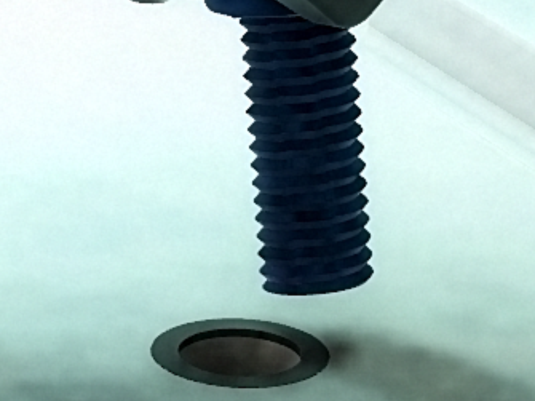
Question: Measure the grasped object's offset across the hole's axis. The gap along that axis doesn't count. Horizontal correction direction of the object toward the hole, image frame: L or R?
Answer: L

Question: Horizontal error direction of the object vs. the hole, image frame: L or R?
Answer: R

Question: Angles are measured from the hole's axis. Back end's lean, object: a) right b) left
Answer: b

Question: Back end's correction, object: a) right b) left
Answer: a

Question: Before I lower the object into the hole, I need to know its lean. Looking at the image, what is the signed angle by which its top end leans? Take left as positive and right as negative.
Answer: 7.2°

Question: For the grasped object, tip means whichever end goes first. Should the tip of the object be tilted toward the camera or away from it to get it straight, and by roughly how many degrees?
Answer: Away from the camera, 8.3°

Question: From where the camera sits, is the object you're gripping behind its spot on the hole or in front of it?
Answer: Behind

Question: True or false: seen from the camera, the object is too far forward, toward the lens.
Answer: False

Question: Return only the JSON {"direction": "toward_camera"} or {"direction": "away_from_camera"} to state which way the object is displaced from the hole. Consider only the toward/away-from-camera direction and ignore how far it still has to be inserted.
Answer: {"direction": "away_from_camera"}
